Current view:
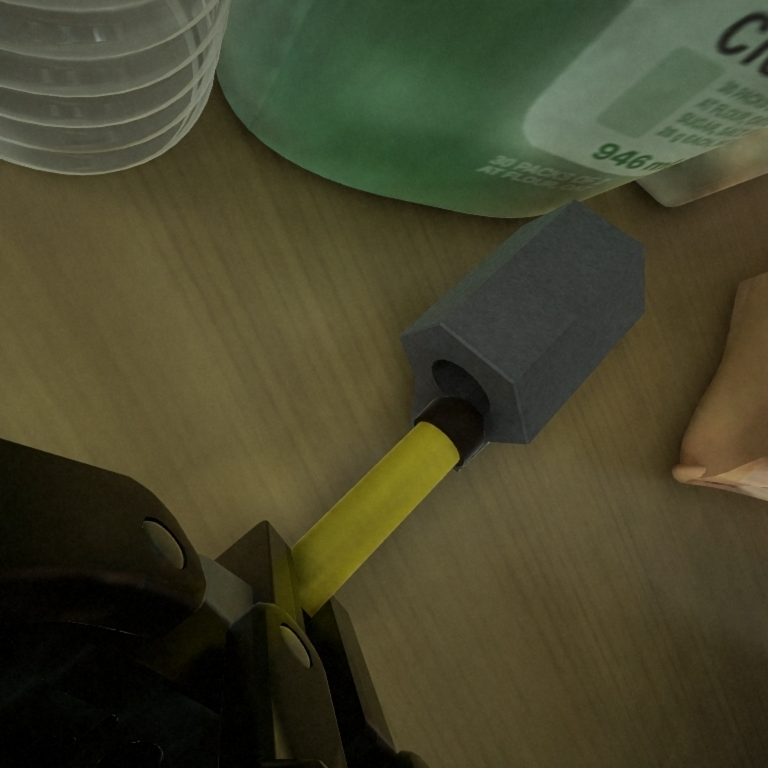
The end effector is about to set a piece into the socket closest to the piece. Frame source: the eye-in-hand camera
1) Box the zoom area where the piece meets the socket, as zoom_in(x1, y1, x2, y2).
zoom_in(260, 250, 580, 570)
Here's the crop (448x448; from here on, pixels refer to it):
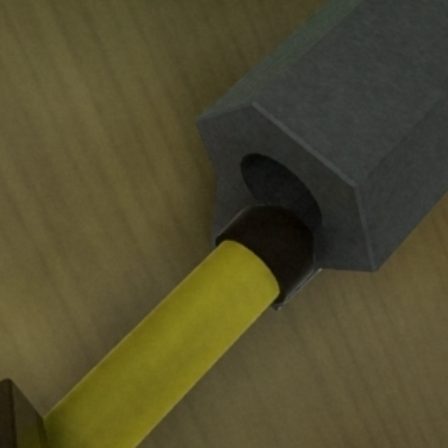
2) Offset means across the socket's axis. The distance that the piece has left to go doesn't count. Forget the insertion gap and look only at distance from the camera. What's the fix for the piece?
Move it toward the camera.
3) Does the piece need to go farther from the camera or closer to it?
Closer to the camera, by 4 mm.
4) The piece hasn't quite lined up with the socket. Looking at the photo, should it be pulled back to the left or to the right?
It should be pulled back to the left.
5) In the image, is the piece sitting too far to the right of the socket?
Yes
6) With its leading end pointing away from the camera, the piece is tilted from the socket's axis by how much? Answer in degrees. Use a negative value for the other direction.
1
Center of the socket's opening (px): (280, 194)
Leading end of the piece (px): (288, 229)
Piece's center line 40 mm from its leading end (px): (96, 425)
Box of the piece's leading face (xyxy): [258, 198, 320, 259]
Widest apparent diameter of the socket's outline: 105 px
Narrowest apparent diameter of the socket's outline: 46 px
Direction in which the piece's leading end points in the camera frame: [0.69, -0.62, 0.37]
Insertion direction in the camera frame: [0.69, -0.64, 0.35]
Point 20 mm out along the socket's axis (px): (187, 286)
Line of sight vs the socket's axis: 64°
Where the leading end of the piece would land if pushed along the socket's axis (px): (294, 223)
